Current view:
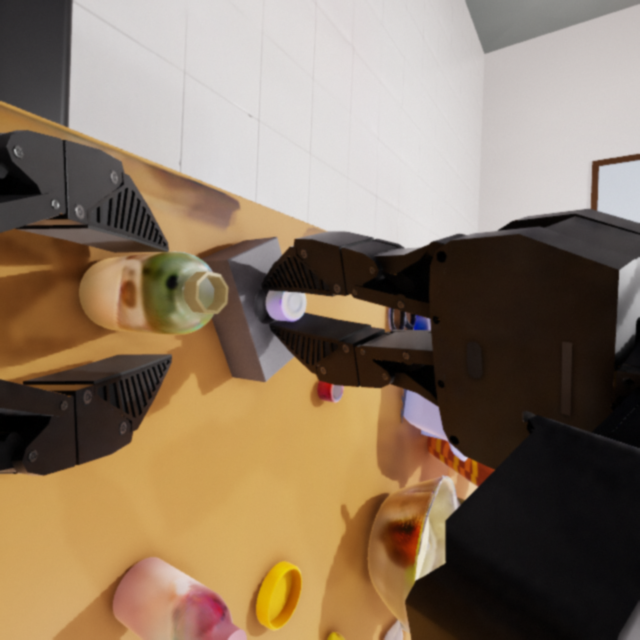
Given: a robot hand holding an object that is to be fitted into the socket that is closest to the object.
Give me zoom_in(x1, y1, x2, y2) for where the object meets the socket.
zoom_in(230, 250, 330, 350)
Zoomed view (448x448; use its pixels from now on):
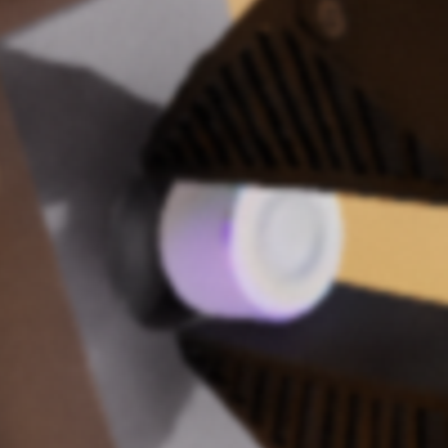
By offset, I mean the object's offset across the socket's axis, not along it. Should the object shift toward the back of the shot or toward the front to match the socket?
Toward the front
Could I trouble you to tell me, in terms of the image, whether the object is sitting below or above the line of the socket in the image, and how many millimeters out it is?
Above, 2.0 mm
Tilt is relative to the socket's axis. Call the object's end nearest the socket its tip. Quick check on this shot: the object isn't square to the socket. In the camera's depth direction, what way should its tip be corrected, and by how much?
Toward the camera, 8°
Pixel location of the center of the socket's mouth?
x=164, y=248
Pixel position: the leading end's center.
x=216, y=235
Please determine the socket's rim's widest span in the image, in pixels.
166 px
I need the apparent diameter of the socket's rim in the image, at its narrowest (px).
111 px
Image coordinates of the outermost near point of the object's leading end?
x=154, y=234
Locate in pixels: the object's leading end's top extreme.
x=217, y=155
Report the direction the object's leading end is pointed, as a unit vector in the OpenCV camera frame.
[-0.74, -0.06, 0.67]
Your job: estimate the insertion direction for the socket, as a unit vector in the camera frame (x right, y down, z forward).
[-0.83, -0.03, 0.56]
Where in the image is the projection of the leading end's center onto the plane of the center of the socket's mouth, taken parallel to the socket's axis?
x=189, y=234
